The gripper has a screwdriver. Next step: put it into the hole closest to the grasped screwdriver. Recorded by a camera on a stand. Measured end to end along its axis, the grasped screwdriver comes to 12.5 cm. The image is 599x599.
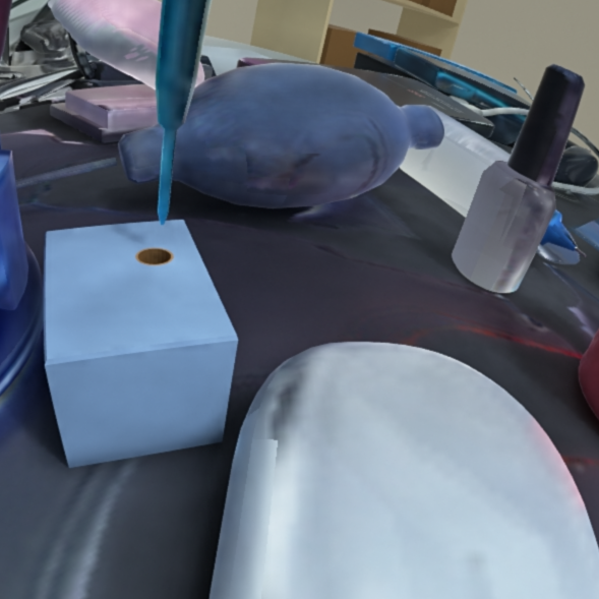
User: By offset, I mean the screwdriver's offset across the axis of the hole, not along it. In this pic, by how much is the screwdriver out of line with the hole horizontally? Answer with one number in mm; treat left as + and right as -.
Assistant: -1.1 mm

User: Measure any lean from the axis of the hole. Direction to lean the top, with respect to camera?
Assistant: Away from the camera.

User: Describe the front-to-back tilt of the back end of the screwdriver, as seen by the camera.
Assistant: Leaning toward the camera

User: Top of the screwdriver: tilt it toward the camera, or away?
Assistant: Away

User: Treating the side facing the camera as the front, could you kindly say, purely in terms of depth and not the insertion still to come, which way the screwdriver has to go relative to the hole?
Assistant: Toward the front

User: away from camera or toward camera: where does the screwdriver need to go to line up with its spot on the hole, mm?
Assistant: toward camera, 1.8 mm

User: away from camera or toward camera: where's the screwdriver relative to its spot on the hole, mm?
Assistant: away from camera, 1.8 mm
